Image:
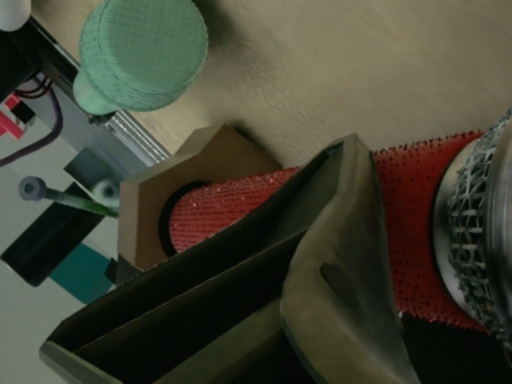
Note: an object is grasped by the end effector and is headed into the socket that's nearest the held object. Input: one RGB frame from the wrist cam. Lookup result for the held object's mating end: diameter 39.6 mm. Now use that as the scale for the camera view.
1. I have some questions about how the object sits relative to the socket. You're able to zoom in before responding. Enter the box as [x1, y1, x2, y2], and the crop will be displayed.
[100, 130, 300, 330]
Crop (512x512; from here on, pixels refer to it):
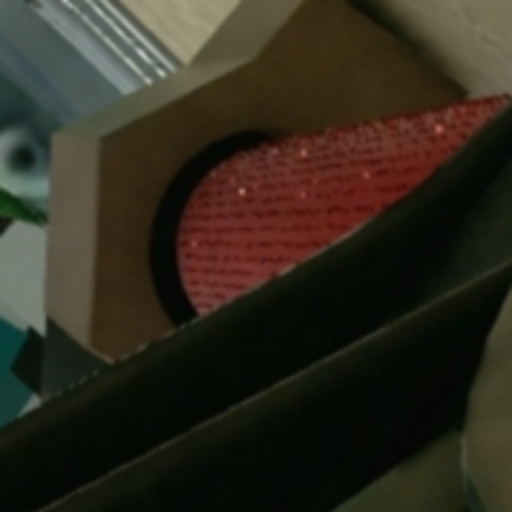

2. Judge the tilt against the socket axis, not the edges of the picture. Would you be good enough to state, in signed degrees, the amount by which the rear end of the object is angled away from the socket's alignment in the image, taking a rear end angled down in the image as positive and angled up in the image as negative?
-5°

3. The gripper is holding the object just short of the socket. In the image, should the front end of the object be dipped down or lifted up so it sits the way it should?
up

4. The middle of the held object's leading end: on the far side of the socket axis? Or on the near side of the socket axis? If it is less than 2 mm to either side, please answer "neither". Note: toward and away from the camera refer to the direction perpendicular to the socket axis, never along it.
neither

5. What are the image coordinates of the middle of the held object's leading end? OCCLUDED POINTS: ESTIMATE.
[275, 247]

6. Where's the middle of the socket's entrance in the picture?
[268, 248]

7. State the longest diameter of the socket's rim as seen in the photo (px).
241 px

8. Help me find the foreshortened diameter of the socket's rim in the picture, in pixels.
228 px

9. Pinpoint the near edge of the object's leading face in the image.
[180, 218]

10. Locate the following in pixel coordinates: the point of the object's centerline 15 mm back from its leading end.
[301, 248]

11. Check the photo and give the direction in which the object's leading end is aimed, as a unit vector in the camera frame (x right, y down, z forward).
[-0.38, 0.05, 0.92]

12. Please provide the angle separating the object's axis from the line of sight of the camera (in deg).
18 deg

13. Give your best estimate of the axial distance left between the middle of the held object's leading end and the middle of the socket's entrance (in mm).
2.3 mm

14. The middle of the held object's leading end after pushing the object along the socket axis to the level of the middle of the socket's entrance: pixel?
[271, 246]

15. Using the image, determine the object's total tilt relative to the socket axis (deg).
5 deg
